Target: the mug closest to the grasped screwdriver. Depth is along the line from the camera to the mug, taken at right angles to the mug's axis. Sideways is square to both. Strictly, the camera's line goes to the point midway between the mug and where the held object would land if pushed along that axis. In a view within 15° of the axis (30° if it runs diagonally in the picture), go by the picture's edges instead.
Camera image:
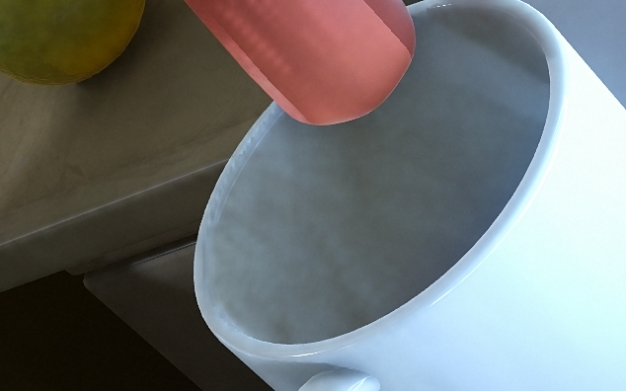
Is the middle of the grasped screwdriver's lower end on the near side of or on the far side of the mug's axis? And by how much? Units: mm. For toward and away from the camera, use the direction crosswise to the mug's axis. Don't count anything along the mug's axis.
Far side, 19.4 mm
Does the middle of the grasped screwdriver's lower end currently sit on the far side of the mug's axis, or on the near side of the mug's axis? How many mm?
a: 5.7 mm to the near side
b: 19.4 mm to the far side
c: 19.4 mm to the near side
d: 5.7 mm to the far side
b
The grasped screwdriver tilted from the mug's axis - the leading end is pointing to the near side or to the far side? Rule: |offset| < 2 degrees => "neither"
Far side
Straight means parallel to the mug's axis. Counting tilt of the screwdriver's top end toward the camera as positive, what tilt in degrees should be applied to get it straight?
-9°
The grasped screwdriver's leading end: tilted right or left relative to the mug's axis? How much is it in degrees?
0 degrees
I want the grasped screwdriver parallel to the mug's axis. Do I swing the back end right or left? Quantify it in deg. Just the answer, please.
0 degrees
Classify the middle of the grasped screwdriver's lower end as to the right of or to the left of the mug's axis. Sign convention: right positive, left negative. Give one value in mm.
+11.7
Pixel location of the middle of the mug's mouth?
(370, 167)
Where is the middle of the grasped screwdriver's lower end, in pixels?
(353, 66)
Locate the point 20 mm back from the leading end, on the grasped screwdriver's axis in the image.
(301, 10)
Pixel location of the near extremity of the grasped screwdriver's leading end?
(389, 102)
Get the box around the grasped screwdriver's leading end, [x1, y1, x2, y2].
[289, 4, 418, 129]
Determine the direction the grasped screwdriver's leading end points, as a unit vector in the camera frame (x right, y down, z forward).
[0.53, 0.50, 0.69]
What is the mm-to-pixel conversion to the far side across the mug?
2.8
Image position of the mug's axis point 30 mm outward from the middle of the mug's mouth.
(279, 74)
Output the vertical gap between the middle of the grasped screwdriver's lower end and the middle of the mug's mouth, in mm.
7.8 mm
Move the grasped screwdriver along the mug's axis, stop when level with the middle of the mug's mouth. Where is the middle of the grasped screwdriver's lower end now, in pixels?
(375, 89)
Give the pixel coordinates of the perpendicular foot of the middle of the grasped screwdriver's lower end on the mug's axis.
(347, 144)
